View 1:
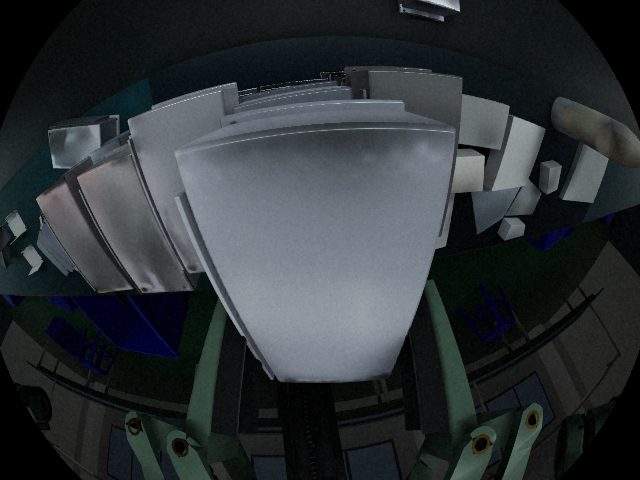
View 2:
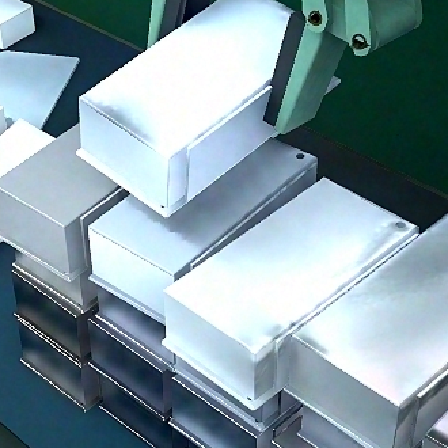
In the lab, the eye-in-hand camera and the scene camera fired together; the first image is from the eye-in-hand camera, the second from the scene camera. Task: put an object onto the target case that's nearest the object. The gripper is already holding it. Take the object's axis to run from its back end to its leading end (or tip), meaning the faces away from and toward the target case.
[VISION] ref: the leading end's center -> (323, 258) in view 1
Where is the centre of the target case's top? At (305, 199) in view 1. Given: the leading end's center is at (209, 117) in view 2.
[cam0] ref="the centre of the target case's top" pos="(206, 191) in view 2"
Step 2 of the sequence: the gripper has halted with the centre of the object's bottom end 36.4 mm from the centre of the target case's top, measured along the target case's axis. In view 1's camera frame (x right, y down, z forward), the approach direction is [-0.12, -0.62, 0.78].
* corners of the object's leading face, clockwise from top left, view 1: (219, 117), (403, 100), (379, 331), (282, 335)
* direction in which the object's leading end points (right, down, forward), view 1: [0.02, -0.58, 0.81]
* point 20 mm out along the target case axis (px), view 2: (206, 156)
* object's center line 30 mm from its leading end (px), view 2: (213, 64)
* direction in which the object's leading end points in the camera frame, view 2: [0.12, 0.61, 0.78]
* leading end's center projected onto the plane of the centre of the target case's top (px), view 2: (210, 181)
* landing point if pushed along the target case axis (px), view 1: (314, 209)
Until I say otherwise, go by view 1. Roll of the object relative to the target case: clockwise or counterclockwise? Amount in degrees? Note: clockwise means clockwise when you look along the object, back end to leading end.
clockwise, 3 degrees
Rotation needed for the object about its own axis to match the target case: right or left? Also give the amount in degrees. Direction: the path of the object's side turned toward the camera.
left, 3 degrees
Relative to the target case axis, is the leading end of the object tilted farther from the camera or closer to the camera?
farther
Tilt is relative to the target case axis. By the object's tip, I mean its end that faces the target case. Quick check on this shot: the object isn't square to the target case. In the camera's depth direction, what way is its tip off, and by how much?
Away from the camera, 4°
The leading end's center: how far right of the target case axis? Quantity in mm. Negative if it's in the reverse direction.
+3
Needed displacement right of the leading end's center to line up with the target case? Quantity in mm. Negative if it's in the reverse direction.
-3
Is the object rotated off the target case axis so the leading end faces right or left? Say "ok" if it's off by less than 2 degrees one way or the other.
right
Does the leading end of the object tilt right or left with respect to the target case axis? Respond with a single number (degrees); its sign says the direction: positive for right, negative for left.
+8
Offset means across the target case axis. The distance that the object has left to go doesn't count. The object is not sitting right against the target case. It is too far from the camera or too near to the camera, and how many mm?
Too far from the camera, by 7 mm.
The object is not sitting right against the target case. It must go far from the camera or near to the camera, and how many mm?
Near to the camera, by 7 mm.
